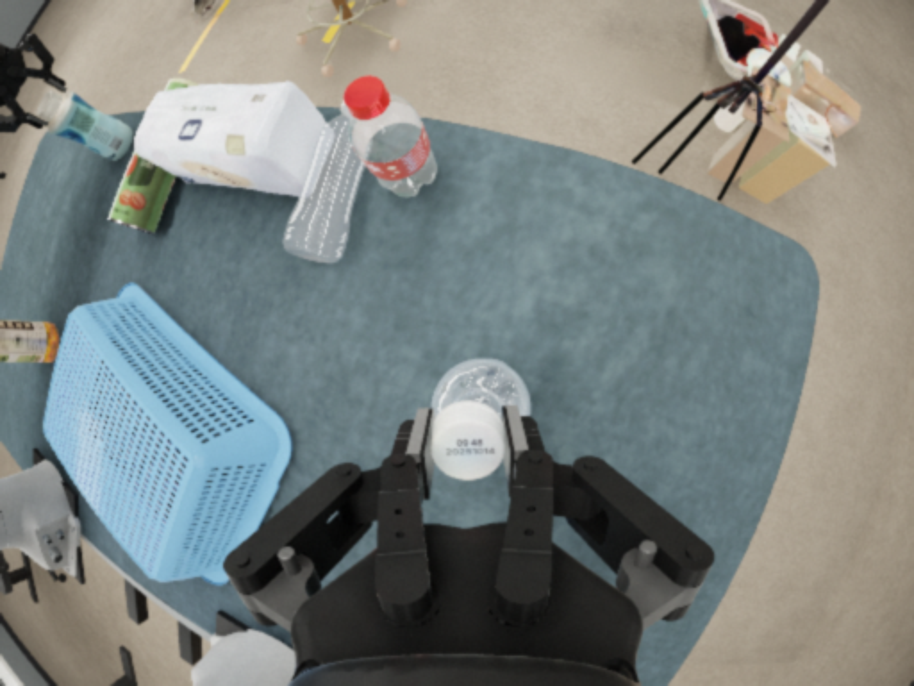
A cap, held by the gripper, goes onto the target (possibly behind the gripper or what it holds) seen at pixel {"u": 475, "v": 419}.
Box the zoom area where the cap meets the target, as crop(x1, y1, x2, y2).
crop(380, 360, 560, 540)
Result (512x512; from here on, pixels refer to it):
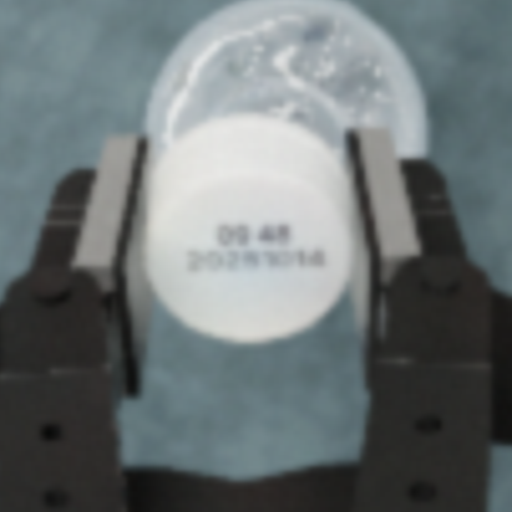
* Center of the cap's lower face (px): (249, 205)

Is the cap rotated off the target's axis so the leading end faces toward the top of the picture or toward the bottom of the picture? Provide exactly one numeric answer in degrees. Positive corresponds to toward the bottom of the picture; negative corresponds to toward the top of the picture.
-21

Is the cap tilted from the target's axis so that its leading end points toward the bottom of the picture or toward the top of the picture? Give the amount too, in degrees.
21° up

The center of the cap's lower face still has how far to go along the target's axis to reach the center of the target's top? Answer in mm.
Unclear from nearly end-on: roughly 21 to 42 mm. A look from the side would settle it.
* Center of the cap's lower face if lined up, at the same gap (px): (252, 204)
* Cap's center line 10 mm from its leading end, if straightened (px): (242, 218)
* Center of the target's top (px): (270, 169)
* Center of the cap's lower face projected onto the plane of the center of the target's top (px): (267, 170)
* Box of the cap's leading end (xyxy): [146, 114, 351, 288]
